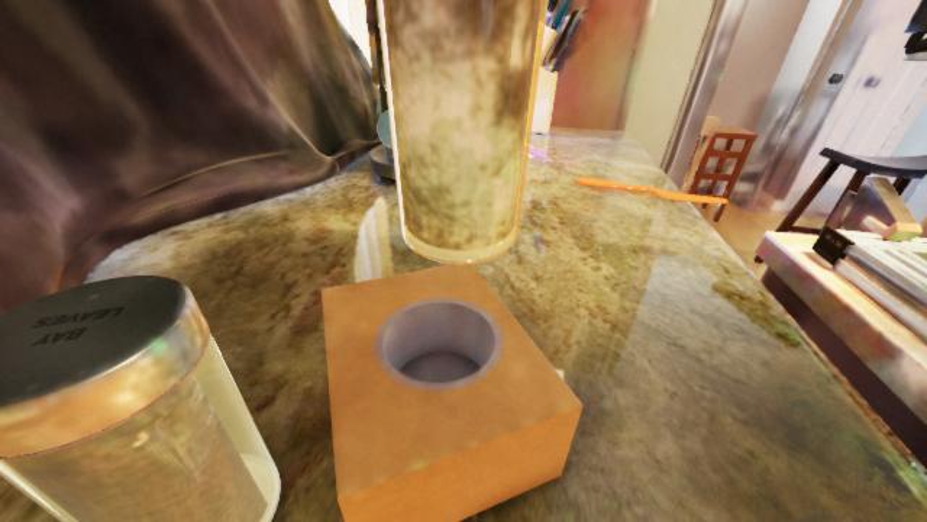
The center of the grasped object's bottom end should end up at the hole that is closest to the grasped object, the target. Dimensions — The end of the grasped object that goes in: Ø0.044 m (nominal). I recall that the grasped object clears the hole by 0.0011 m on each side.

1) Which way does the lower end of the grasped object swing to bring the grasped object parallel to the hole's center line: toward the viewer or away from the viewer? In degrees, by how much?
Toward, 5°
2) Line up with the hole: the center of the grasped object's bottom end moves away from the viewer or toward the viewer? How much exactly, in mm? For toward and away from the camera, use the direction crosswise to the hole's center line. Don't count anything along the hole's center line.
Toward, 12 mm
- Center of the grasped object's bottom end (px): (460, 233)
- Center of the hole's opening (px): (439, 337)
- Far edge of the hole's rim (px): (440, 302)
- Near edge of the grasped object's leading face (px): (461, 267)
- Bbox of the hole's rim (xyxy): [383, 302, 494, 382]
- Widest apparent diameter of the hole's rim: 112 px
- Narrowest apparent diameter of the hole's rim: 80 px
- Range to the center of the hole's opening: 14.7 cm
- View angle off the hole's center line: 46°
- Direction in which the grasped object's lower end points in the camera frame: [-0.02, 0.81, 0.59]
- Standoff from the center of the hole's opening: 42 mm
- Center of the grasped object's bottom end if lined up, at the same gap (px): (437, 249)
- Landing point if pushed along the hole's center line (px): (458, 317)
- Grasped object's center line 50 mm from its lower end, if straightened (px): (462, 88)
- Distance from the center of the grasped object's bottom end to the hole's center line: 15 mm
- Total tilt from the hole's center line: 5°
